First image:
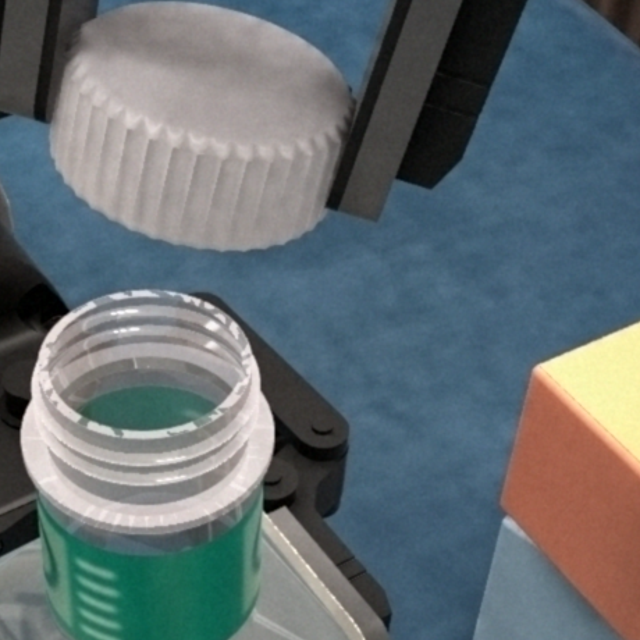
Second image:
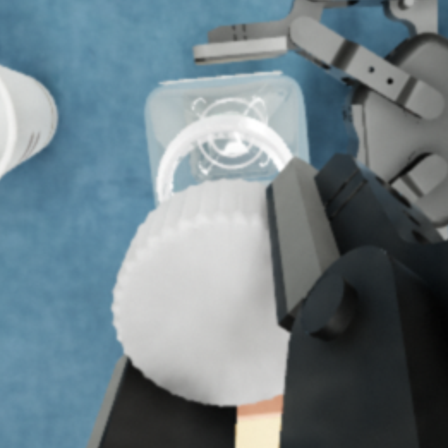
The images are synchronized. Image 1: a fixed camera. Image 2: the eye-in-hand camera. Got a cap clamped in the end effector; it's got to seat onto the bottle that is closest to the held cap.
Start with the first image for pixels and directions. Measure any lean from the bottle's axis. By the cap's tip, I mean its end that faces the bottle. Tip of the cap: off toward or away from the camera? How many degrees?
Toward, 4°
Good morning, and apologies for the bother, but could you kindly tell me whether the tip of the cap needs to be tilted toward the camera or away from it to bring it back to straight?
Away
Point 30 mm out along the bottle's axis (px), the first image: (139, 187)
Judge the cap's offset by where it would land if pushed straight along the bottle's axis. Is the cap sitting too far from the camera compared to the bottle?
Yes
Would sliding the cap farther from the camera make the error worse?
Yes
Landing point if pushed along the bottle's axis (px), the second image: (233, 228)
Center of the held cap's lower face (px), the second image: (232, 271)
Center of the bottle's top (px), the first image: (144, 360)
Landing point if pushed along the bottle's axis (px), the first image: (191, 338)
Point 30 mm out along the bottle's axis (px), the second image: (224, 228)
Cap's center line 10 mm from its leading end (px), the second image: (229, 305)
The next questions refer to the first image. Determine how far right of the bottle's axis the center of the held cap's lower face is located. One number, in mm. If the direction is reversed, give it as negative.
7
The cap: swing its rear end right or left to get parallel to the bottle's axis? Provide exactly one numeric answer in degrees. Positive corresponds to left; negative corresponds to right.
12
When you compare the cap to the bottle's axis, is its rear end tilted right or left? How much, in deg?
12° right
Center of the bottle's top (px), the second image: (227, 195)
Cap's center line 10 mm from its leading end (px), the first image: (208, 96)
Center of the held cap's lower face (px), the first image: (191, 165)
